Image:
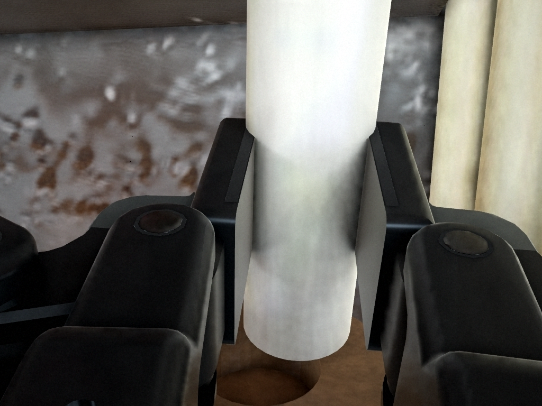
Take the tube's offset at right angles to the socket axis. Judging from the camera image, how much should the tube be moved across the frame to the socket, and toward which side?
7.5 mm toward the left
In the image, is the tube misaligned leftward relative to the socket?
No
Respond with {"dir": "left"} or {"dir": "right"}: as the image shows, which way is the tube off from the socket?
{"dir": "right"}
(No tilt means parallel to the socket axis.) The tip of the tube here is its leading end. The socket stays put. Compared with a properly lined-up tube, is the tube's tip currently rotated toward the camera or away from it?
The tip is rotated 7° away from the camera.
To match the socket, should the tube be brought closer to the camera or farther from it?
Farther
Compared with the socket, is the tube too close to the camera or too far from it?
Too close
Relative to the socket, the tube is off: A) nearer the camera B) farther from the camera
A
